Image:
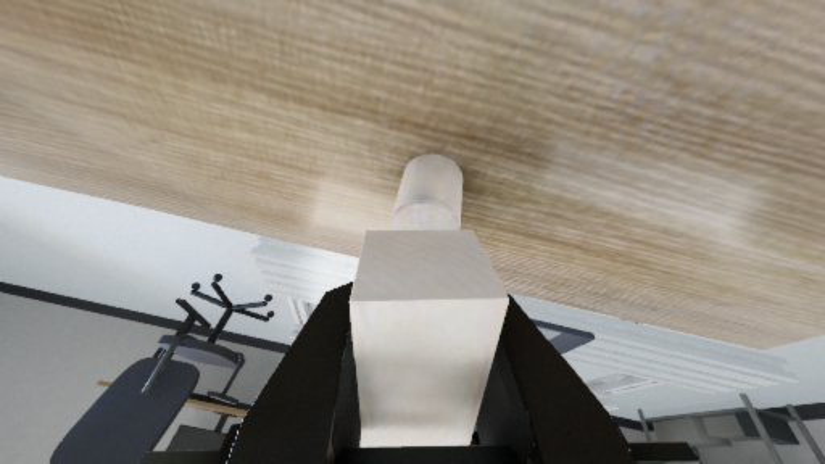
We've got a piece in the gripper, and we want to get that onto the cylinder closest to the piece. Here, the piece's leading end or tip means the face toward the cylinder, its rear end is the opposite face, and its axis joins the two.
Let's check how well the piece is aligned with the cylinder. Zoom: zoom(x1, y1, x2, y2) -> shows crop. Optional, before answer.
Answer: zoom(170, 114, 520, 464)
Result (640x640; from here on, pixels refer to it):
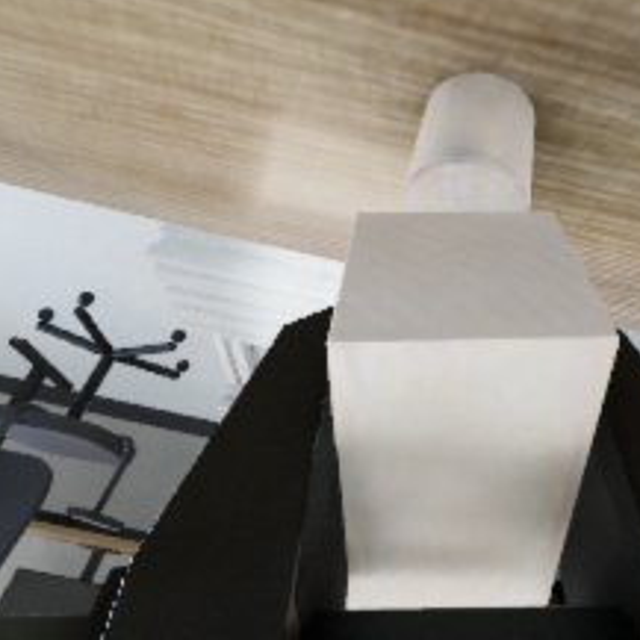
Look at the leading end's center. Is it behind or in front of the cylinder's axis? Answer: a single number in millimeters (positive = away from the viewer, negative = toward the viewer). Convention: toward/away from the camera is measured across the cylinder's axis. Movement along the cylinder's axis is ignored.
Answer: -1.3
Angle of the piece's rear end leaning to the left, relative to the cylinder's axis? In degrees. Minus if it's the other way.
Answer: -9.3
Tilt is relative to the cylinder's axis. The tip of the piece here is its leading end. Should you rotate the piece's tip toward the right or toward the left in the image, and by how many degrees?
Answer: Toward the right, 9.3°
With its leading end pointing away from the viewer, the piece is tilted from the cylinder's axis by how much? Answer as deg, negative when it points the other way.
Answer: 22.4
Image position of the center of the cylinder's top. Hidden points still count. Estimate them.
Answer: (465, 203)
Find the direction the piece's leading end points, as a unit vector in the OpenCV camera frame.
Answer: [-0.05, -0.48, 0.88]
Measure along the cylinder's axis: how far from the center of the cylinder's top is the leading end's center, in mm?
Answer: 38.5 mm
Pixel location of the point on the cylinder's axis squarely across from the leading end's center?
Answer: (439, 362)
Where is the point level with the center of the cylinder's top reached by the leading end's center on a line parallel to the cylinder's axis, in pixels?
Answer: (471, 201)
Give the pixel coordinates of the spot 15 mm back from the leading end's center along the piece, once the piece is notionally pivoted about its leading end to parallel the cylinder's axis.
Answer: (432, 448)
